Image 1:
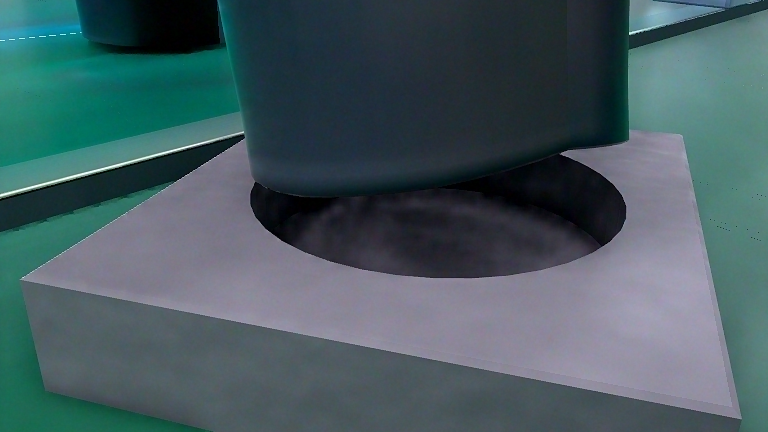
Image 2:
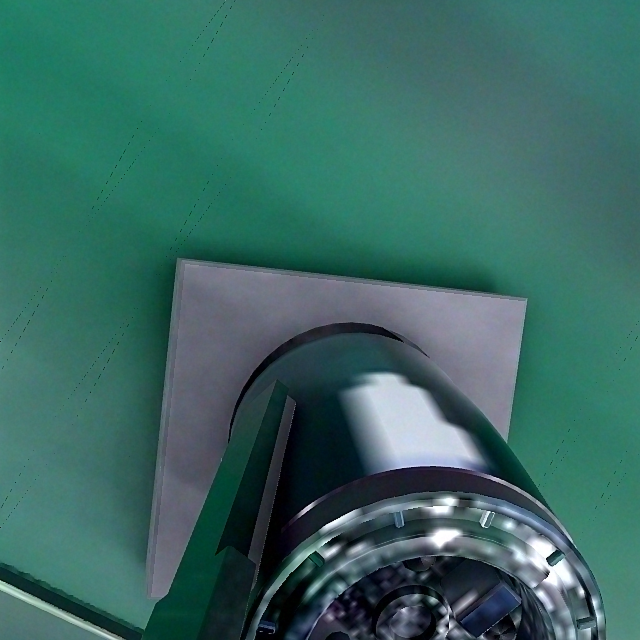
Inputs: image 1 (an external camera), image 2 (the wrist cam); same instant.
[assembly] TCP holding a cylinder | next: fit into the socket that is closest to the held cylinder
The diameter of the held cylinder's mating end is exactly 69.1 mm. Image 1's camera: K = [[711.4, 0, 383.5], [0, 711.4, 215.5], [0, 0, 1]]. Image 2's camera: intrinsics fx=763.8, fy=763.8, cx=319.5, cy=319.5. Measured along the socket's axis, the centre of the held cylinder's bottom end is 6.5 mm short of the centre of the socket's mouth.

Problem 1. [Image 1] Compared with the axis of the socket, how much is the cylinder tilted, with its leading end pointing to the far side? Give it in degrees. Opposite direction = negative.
-9
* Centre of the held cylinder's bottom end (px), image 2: [350, 446]
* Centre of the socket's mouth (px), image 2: [346, 439]
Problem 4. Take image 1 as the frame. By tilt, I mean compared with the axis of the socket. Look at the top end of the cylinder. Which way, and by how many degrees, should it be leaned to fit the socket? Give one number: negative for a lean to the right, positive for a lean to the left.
-8°
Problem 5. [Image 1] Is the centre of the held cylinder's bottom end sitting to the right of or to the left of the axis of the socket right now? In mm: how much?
Left, 0.1 mm
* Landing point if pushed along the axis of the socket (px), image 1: [434, 187]
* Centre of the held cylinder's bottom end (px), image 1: [436, 155]
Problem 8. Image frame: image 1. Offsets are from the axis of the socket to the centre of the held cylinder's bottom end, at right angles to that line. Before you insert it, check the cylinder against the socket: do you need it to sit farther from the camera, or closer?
Closer
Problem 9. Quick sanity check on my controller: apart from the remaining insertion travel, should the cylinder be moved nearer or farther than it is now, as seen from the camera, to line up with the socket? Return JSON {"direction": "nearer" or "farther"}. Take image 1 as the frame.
{"direction": "nearer"}
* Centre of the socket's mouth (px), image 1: [435, 188]
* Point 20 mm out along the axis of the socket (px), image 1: [439, 85]
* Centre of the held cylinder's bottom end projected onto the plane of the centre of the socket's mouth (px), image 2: [344, 440]
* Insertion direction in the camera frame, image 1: [-0.01, 0.91, 0.41]
